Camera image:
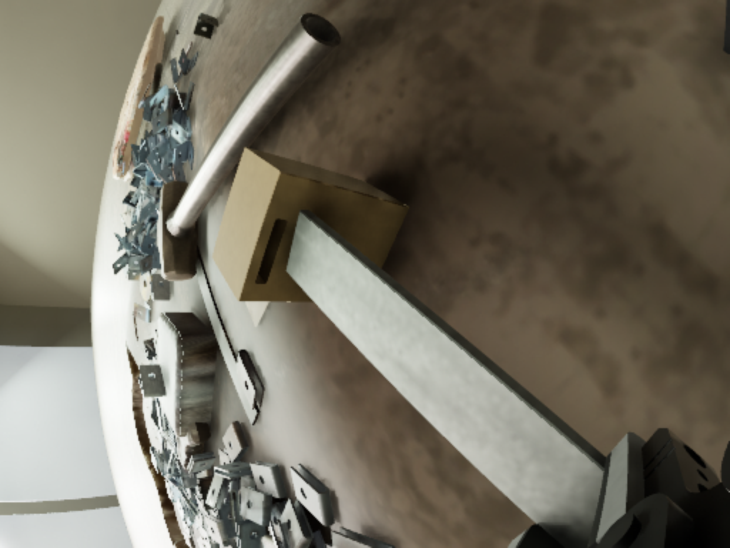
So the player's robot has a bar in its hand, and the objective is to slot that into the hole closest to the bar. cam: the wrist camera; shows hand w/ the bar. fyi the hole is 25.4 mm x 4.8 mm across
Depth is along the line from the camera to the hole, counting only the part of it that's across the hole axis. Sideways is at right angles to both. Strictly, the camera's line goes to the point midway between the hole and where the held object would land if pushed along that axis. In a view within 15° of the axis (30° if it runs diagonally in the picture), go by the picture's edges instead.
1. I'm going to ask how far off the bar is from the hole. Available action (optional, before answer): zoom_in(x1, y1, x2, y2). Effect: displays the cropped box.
zoom_in(160, 110, 480, 430)
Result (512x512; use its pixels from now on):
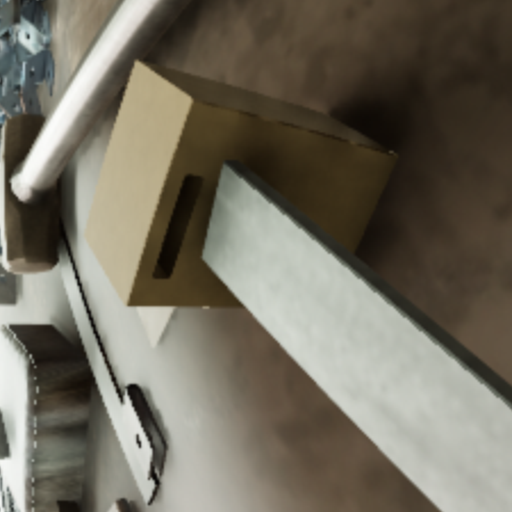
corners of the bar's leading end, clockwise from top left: [222, 158], [238, 158], [215, 256], [200, 258]
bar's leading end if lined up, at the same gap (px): [179, 231]
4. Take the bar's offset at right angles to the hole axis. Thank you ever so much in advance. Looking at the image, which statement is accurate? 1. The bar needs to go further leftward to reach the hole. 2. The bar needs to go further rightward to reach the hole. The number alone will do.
1
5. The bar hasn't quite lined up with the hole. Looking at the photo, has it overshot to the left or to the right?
It has overshot to the right.
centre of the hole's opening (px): [177, 228]
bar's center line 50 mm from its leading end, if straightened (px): [361, 345]
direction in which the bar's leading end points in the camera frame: [-0.61, -0.53, 0.58]
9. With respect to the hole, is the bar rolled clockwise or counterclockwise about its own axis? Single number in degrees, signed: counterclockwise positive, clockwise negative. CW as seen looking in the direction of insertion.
10
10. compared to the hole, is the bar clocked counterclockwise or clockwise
counterclockwise
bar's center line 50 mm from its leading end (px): [367, 352]
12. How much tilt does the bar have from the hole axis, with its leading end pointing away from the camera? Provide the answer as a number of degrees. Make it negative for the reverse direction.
-4
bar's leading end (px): [218, 209]
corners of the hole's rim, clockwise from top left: [185, 173], [204, 176], [170, 279], [151, 278]
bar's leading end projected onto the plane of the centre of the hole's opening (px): [215, 207]
